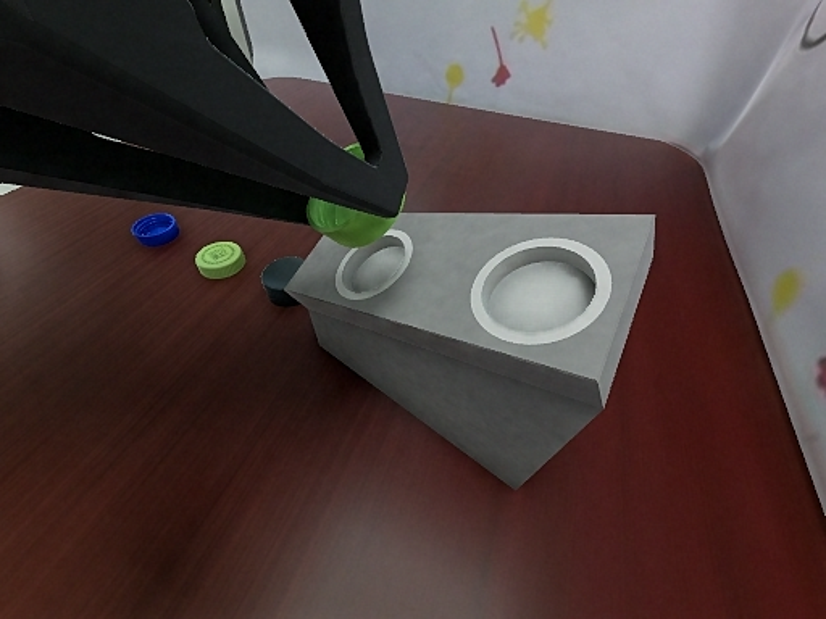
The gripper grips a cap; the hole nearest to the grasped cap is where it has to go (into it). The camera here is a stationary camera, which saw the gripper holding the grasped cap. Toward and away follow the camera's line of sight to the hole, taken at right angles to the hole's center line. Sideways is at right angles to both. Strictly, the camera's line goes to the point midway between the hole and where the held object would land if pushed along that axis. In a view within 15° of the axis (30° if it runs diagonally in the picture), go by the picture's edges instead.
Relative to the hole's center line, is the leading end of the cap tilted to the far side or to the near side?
Far side
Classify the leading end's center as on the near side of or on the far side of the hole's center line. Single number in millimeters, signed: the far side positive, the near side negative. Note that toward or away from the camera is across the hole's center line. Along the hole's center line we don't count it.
-18
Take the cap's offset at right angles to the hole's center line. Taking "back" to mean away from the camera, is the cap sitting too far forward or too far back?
too far forward
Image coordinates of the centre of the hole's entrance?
(372, 262)
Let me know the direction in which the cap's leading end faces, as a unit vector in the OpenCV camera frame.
[0.54, 0.30, 0.78]
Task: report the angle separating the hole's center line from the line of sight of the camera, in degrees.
55.6
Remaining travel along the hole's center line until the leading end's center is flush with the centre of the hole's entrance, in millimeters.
29 mm
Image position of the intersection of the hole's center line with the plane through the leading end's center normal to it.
(327, 211)
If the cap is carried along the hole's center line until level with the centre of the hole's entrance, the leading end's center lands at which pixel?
(411, 265)
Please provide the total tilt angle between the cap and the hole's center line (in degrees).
14.8
